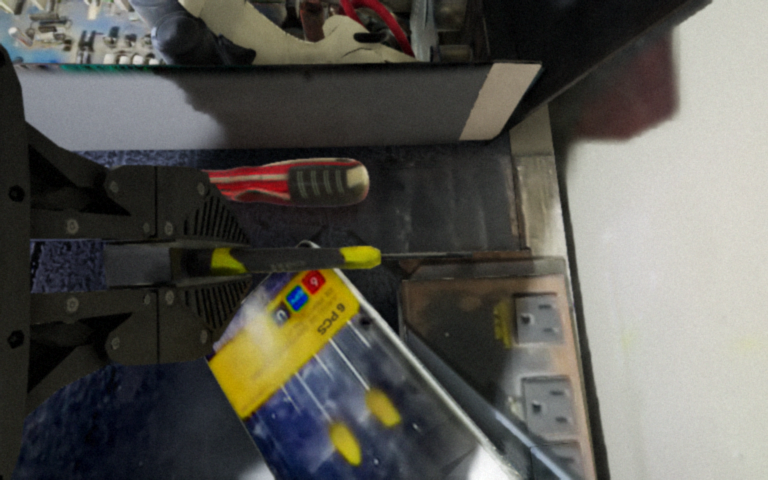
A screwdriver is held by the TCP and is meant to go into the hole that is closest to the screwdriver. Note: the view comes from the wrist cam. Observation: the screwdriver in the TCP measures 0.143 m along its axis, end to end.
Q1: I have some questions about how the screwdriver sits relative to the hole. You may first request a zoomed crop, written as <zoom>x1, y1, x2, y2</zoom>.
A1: <zoom>140, 180, 310, 350</zoom>
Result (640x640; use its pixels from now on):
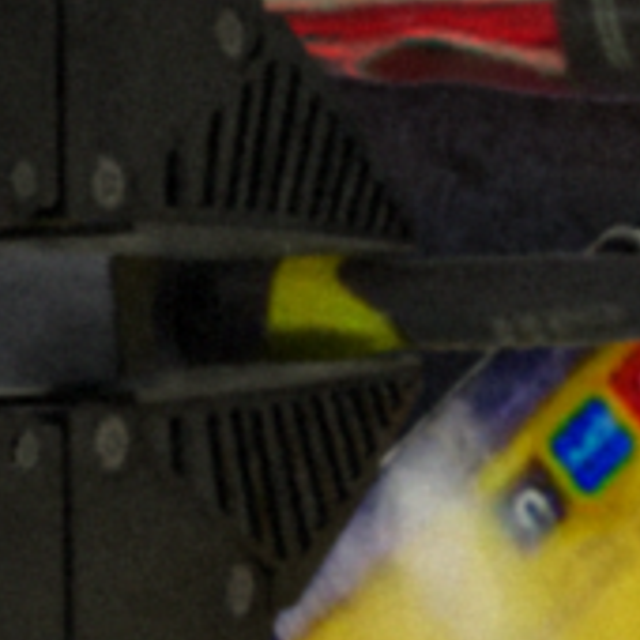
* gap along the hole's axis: 0.6 mm
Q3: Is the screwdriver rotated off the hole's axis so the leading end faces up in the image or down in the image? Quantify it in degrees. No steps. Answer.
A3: up, 0.7°
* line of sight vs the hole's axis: 66.5°
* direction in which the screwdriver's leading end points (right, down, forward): [-1.00, 0.03, -0.05]
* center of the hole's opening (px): (181, 311)
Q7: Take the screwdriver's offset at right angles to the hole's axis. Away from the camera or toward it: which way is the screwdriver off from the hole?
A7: away
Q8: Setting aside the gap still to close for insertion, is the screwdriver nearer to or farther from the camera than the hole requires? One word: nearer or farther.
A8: farther
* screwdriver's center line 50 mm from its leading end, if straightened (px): (572, 297)
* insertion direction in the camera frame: [-1.00, 0.04, -0.05]
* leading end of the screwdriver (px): (195, 312)
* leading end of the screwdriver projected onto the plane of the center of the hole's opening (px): (190, 312)
